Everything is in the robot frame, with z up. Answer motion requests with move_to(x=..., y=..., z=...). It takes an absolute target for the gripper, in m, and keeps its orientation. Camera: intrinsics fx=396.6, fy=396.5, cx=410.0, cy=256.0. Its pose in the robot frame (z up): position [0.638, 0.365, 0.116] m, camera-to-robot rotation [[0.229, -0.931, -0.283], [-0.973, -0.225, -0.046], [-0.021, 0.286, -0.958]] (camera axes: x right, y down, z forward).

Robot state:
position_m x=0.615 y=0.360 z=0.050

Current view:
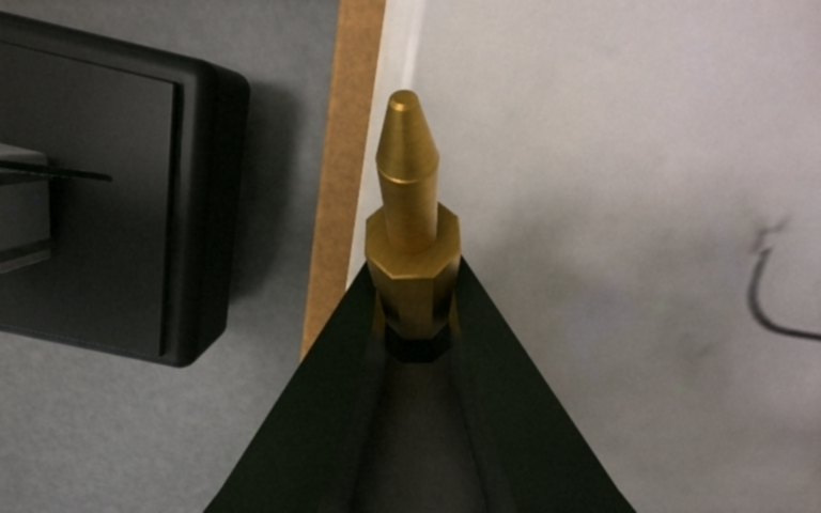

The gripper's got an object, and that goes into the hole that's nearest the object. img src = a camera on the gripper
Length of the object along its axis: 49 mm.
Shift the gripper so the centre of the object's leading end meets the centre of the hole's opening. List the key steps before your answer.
Now at x=0.615 y=0.360 z=0.050
Move by x=-0.005 y=-0.001 z=0.001
x: 0.615 - 0.005 = 0.610
y: 0.360 - 0.001 = 0.359
z: 0.050 + 0.001 = 0.051
So: move_to(x=0.610, y=0.359, z=0.051)
